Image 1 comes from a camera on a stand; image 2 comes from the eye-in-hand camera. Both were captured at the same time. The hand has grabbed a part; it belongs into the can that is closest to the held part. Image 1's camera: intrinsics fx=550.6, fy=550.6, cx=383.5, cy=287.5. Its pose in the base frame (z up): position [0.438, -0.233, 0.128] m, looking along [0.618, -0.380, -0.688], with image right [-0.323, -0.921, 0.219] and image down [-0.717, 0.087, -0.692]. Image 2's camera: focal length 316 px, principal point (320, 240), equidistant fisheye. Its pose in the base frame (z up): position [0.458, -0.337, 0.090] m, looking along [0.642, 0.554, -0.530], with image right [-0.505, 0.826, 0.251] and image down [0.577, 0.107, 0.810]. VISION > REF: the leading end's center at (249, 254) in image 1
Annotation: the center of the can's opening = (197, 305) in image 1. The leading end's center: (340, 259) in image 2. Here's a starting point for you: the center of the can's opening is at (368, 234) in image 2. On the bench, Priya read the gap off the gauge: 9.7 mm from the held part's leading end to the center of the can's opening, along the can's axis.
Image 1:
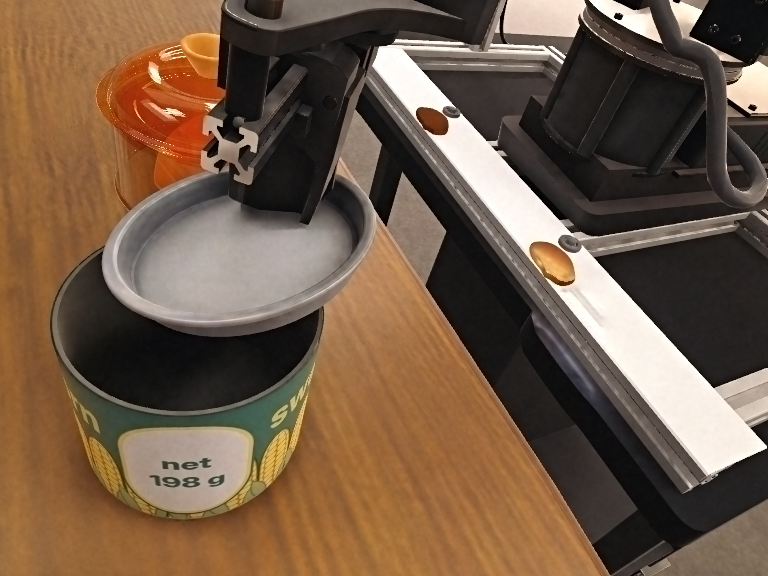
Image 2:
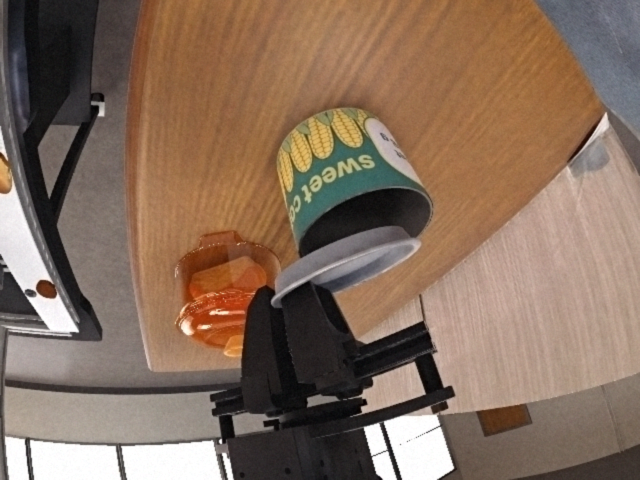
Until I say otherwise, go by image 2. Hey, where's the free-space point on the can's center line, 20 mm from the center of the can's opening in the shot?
(383, 272)
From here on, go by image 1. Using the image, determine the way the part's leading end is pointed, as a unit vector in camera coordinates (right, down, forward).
[0.04, 0.75, 0.67]
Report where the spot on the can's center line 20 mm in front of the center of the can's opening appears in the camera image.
(195, 247)
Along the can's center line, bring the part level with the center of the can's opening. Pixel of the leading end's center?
(247, 280)
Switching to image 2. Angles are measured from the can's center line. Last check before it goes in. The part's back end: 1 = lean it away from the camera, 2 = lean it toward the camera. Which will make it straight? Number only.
2
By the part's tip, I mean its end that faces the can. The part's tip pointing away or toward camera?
toward
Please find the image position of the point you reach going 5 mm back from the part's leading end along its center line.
(345, 270)
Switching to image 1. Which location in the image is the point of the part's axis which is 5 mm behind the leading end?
(245, 238)
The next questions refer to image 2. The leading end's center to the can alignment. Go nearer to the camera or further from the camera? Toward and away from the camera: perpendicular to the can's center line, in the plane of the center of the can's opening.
Further
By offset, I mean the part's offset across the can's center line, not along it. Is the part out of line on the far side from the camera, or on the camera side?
On the camera side, 5.1 mm.
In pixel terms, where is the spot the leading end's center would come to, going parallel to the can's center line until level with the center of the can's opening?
(334, 241)
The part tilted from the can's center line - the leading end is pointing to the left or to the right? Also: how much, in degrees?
Left, 3°
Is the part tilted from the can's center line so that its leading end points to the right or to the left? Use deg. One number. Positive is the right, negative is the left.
-3
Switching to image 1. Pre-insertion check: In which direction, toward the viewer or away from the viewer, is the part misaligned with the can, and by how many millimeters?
Away from the viewer, 9.6 mm
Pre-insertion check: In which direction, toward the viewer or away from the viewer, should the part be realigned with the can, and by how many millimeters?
Toward the viewer, 9.6 mm
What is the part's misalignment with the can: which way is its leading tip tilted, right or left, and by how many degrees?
Right, 14 degrees
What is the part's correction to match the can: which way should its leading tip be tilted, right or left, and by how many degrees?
Left, 14 degrees
